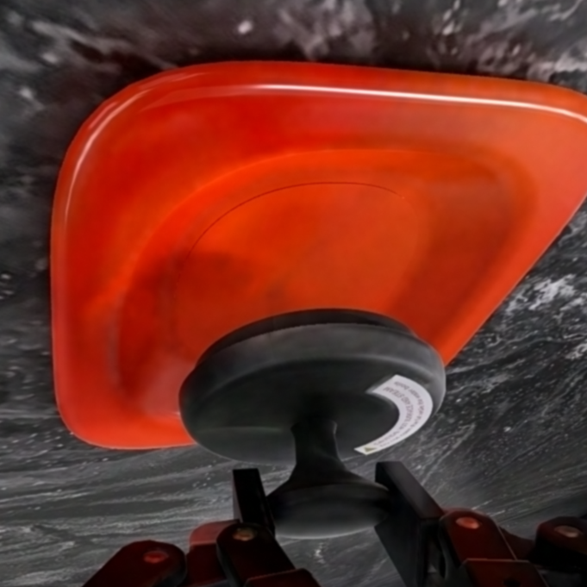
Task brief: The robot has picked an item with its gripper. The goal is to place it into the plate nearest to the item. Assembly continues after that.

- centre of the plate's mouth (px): (309,321)
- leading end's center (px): (306,373)
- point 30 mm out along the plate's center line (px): (343,402)
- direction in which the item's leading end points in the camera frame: [-0.07, -0.90, 0.42]
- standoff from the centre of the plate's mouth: 17.6 mm
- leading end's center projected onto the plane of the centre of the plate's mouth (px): (288,327)
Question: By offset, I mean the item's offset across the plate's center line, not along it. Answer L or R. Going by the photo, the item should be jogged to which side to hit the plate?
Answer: R
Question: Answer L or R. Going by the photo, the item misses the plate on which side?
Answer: L
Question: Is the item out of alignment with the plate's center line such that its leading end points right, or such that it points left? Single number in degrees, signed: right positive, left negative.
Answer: 12
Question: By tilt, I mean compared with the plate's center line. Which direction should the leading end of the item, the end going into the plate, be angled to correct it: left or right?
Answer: left
